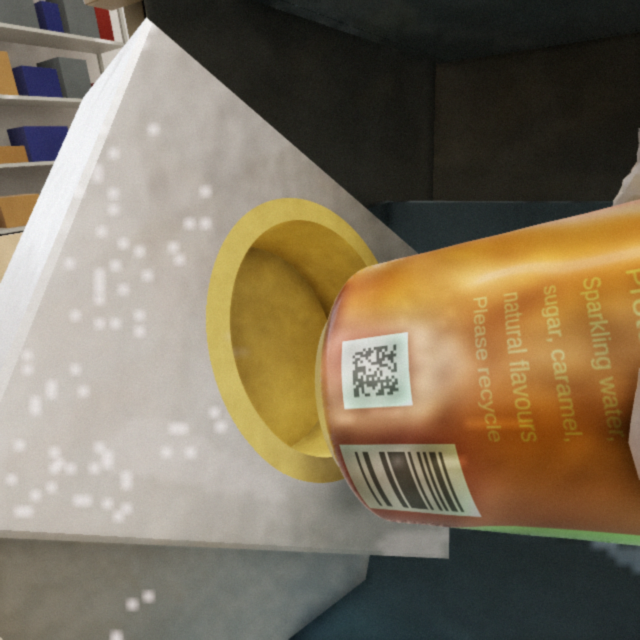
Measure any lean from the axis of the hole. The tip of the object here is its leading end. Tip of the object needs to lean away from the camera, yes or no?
Yes

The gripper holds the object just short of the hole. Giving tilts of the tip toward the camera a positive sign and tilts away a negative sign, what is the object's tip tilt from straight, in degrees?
+8.5°

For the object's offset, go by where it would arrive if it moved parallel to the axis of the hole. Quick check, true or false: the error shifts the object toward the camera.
False

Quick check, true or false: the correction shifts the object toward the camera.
True

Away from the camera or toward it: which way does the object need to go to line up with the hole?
toward

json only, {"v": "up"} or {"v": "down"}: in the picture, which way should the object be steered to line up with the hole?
{"v": "up"}

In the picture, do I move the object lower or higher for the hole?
Move it higher in the picture.
